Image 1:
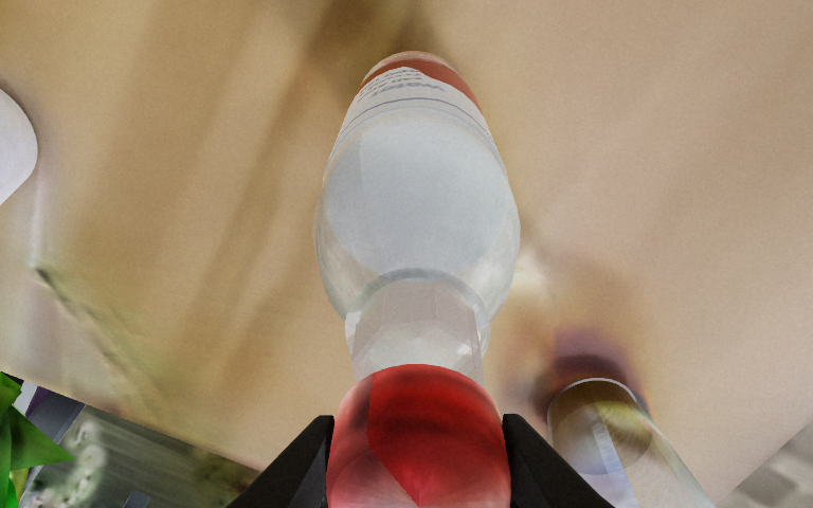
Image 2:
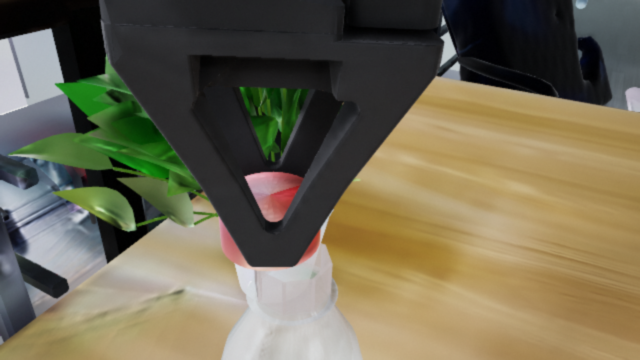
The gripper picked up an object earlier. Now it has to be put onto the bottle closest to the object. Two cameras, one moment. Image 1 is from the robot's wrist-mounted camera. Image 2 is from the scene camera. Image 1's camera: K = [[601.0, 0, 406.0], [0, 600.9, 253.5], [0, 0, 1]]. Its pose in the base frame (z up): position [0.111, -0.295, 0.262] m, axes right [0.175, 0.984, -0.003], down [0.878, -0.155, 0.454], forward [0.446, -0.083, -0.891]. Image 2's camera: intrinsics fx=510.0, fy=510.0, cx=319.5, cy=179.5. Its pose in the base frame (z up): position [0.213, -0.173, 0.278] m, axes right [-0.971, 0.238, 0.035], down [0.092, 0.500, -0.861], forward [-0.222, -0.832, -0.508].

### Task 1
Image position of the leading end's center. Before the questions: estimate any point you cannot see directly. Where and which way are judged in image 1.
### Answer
(418,431)
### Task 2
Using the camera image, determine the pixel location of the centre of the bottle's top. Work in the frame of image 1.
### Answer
(417,375)
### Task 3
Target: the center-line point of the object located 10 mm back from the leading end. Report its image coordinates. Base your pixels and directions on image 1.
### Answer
(418,472)
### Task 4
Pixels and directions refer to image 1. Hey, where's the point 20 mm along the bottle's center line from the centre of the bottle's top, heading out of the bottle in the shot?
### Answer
(419,450)
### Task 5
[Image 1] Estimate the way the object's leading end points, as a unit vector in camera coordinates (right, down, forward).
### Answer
[0.01, -0.46, 0.89]
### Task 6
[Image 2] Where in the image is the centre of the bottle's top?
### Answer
(292,257)
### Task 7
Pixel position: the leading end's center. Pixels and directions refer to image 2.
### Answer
(271,238)
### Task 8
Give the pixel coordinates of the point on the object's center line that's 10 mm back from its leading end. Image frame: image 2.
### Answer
(270,213)
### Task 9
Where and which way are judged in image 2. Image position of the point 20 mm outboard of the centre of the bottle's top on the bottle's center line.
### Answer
(293,208)
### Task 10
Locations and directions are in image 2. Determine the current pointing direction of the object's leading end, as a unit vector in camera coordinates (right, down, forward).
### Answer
[-0.03, 0.86, 0.51]
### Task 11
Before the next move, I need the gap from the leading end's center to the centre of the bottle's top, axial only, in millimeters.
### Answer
8
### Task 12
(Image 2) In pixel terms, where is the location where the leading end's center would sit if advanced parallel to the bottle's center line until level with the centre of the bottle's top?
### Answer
(271,258)
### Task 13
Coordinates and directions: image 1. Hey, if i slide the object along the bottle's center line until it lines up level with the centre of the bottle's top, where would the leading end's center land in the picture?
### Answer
(417,403)
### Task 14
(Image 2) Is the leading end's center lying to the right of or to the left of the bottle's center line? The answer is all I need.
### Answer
left
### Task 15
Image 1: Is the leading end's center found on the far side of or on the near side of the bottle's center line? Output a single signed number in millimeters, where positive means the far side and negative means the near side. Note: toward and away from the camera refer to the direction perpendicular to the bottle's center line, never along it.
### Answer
7
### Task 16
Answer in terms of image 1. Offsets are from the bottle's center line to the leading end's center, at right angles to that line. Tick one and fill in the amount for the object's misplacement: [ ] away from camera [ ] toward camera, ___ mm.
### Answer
Away from camera, 7 mm
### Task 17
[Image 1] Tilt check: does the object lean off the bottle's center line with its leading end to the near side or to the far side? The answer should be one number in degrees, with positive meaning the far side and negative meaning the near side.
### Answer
0
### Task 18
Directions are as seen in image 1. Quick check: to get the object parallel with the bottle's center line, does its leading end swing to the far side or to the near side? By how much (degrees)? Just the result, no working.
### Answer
0 degrees
